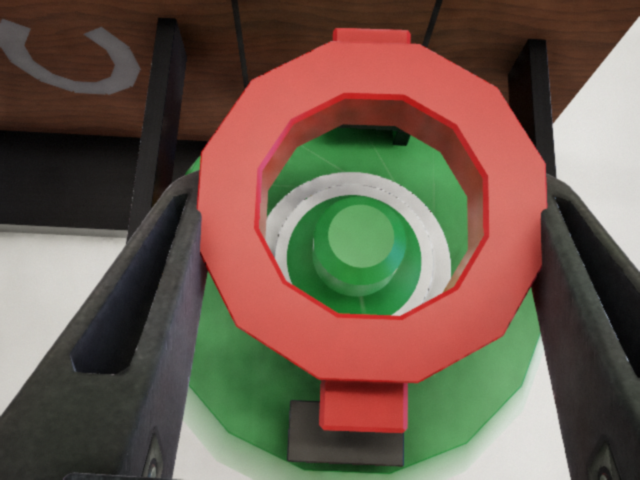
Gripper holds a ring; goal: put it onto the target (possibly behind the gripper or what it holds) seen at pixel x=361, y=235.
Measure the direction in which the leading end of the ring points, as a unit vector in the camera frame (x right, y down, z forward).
[0.00, 0.21, 0.98]

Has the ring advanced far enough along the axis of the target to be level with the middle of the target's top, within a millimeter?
No

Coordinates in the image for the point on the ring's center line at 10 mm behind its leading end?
[370, 207]

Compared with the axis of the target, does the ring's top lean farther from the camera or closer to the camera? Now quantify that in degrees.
6° closer

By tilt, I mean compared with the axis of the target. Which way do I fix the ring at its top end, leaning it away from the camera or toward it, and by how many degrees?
Away from the camera, 6°

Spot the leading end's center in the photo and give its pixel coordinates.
[366, 220]

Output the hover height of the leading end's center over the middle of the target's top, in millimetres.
9

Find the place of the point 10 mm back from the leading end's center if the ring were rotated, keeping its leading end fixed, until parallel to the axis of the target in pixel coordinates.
[372, 202]

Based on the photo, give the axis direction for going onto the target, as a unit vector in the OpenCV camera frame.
[-0.03, 0.30, 0.95]

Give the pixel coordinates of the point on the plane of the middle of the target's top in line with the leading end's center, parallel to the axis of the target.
[362, 234]
